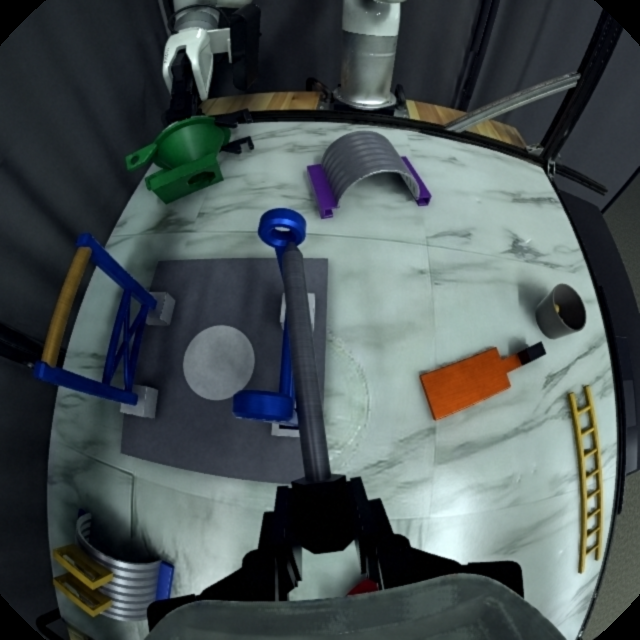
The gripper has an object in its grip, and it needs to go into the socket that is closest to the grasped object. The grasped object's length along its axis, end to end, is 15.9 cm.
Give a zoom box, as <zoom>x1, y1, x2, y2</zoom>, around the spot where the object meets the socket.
<zoom>240, 220, 340, 320</zoom>
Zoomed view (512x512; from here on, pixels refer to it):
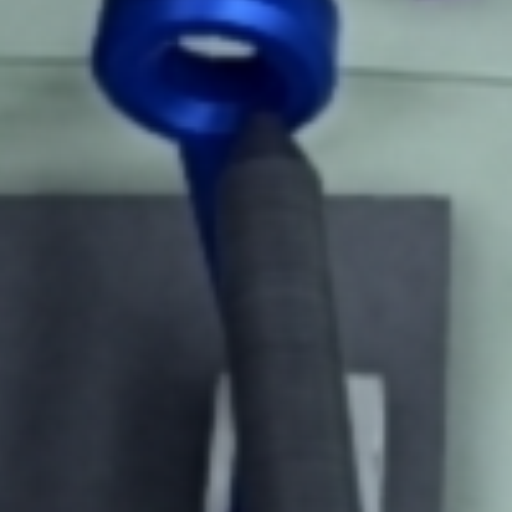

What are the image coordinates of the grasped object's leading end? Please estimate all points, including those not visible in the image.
(261, 119)

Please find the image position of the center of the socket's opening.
(210, 87)

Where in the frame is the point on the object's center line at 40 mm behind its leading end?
(294, 442)

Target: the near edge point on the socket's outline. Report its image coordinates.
(215, 41)

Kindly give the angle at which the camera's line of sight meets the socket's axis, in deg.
52°

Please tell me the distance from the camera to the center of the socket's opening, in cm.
17.0 cm

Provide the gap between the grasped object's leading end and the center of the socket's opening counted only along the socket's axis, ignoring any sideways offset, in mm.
3 mm

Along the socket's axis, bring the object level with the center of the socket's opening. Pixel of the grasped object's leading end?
(263, 102)

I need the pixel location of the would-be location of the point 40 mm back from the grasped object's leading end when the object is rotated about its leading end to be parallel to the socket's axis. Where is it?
(228, 441)

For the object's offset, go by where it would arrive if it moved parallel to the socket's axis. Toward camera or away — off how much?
2 mm away from the camera.

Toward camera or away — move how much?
2 mm toward the camera.

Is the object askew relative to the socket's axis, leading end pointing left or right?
Left

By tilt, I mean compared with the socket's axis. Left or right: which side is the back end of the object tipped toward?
Right
